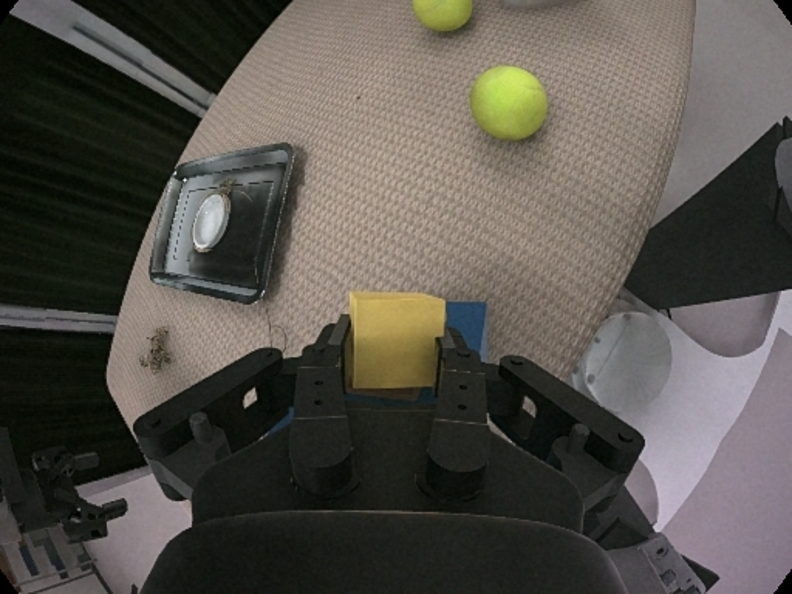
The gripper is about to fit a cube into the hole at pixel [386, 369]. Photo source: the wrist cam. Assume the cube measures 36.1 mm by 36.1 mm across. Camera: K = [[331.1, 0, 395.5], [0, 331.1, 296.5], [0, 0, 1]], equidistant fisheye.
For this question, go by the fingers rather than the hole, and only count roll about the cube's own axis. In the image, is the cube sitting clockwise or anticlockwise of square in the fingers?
anticlockwise

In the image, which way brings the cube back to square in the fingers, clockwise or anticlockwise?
clockwise

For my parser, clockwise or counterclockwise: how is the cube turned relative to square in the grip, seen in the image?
counterclockwise

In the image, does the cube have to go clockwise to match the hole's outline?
Yes.

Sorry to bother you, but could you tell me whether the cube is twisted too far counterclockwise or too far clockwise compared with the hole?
Counterclockwise

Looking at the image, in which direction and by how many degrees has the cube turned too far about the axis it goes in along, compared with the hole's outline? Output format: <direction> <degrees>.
counterclockwise 29

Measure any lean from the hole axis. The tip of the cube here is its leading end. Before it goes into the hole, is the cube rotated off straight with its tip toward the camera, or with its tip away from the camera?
It's rotated with its tip toward the camera.

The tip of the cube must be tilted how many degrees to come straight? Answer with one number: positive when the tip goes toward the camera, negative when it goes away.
-18°

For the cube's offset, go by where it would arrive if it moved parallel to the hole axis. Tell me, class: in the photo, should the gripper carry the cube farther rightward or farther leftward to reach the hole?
It should carry it farther leftward.

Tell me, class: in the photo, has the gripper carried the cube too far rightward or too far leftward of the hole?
It has carried it too far rightward.

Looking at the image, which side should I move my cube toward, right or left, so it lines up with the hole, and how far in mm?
Left, 1.5 mm

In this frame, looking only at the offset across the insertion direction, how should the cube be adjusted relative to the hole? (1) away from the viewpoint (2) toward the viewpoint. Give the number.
1

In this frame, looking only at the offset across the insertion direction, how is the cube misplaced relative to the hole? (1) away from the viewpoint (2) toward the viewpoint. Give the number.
2

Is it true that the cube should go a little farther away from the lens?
Yes

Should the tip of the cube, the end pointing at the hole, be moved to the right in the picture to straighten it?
Yes

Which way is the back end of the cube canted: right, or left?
It's canted right.
